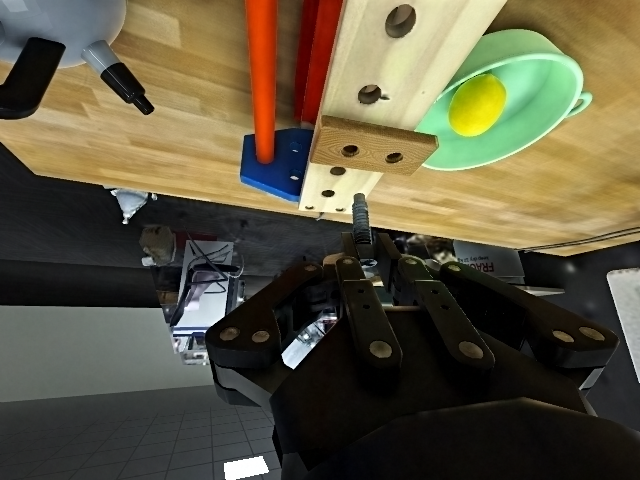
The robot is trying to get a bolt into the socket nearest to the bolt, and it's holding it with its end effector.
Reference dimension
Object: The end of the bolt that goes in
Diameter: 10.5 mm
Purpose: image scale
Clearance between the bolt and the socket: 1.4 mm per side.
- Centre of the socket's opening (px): [350, 151]
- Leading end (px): [359, 195]
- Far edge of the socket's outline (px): [350, 157]
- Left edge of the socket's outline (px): [341, 152]
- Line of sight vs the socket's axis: 52 degrees
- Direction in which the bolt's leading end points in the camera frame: [0.00, -0.91, 0.42]
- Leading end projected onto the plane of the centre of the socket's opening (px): [356, 158]
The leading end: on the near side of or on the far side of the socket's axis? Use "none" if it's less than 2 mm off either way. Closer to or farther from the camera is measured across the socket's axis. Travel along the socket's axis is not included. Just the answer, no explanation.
Far side
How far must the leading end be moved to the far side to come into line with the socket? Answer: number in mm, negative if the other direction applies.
-8.4
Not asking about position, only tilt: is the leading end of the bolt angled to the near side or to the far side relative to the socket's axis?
Far side
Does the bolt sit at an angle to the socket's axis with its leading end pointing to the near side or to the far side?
Far side
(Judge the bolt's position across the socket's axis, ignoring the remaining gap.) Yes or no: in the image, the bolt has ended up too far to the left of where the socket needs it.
No
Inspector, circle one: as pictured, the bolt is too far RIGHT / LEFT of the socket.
Right
